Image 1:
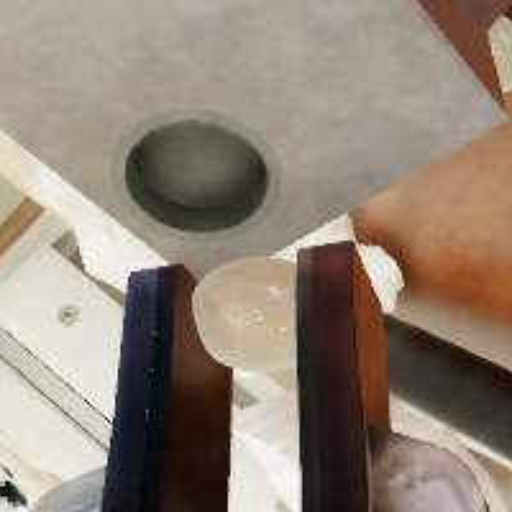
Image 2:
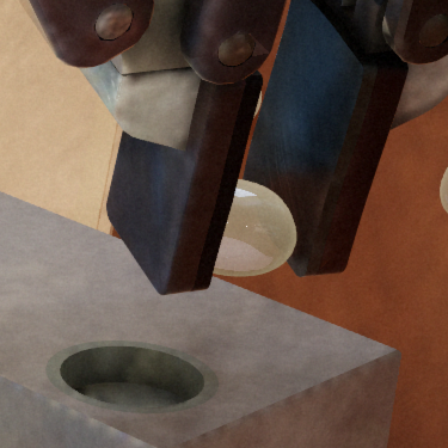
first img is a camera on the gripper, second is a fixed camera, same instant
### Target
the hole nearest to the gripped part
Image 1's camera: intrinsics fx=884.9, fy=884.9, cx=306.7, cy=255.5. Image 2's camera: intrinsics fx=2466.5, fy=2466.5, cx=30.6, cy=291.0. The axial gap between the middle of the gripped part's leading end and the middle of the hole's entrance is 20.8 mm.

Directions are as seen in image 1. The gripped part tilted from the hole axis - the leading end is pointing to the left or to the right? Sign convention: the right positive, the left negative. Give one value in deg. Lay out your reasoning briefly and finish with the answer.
Leading end at (264, 290)
10 mm back along its center line: (261, 353)
If it were straight, that would be at (260, 347)
The difference has a component of 2.0 px to the right
At about 7.85 px/mm, that's 2.0 / 7.85 = 0.3 mm
Its tail end leans asin(0.3 / 10) = 2° that way, so its leading end points to the left
So: -2

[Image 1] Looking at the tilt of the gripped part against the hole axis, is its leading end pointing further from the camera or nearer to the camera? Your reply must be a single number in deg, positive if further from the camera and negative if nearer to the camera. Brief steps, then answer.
If it were straight, the gripped part would be seen about 46° from end-on
It's seen about 54° from end-on
Its tail end leans 54 - 46 = 8° further from the camera, so its leading end points nearer to the camera
So: -8

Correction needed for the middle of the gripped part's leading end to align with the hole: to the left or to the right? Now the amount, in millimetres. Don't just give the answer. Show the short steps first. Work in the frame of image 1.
Leading end at (264, 290), hole at (196, 180)
Gap along the axis ≈ 20.8 mm
Pushed straight in, it lands at (271, 191)
Its miss has a component of 76.2 px to the right
Scale that way ≈ 6.65 px/mm
Offset = 76.2 / 6.65 = 11.5 mm
So: left, 11.5 mm
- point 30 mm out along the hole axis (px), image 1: (170, 330)
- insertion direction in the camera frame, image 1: [0.02, -0.69, 0.72]
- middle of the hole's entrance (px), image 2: (132, 375)
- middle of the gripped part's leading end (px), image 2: (225, 252)
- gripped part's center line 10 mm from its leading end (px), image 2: (236, 191)
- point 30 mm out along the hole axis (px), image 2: (153, 185)
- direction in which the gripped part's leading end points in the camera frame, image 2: [-0.11, 0.86, 0.50]
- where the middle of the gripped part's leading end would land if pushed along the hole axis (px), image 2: (209, 382)
